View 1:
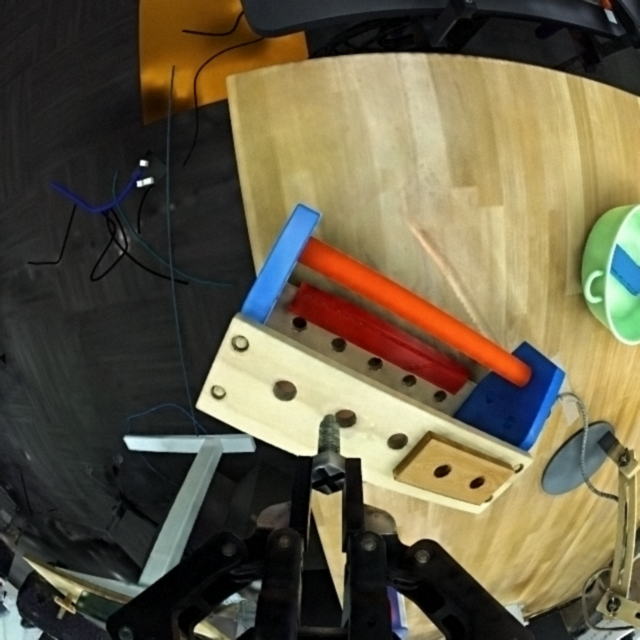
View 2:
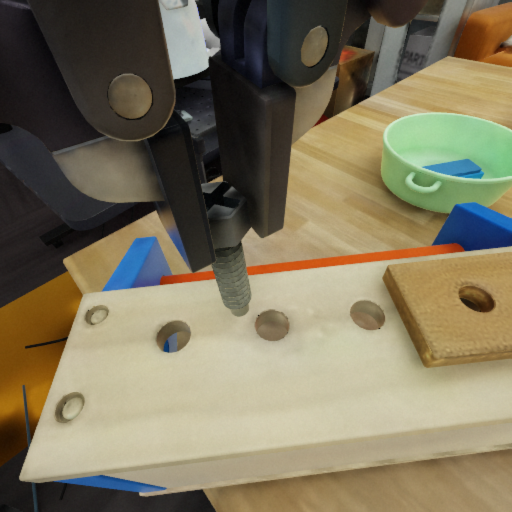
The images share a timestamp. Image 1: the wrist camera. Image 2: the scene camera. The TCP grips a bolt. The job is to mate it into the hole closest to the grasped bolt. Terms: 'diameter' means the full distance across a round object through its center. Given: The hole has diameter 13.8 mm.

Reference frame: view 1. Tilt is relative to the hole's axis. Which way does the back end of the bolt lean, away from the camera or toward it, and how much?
Toward the camera, 5 degrees.

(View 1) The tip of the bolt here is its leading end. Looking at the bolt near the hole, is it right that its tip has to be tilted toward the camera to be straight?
Yes

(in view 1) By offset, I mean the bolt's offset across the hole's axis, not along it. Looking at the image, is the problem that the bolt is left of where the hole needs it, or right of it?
It's left of it.

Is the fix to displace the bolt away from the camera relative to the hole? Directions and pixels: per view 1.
Yes

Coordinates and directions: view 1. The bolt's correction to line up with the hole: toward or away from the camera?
Away
